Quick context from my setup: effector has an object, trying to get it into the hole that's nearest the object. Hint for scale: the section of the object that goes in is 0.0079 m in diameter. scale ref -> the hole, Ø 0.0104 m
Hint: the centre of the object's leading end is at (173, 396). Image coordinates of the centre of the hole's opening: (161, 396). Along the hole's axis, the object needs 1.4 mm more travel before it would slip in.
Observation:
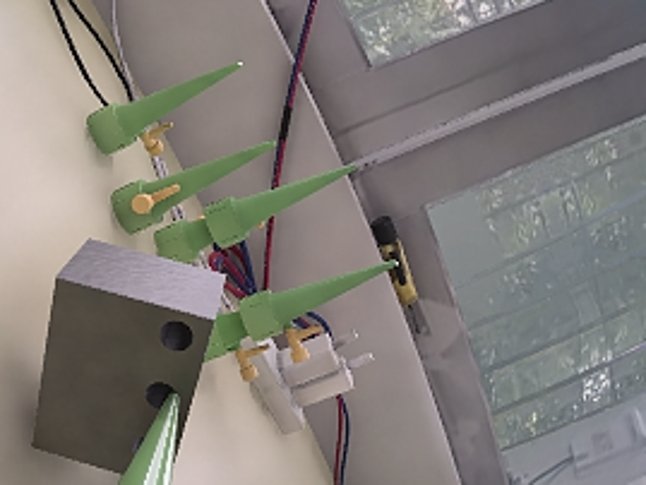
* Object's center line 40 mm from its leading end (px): (149, 474)
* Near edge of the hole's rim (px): (165, 383)
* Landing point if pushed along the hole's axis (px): (174, 394)
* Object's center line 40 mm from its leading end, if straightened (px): (149, 473)
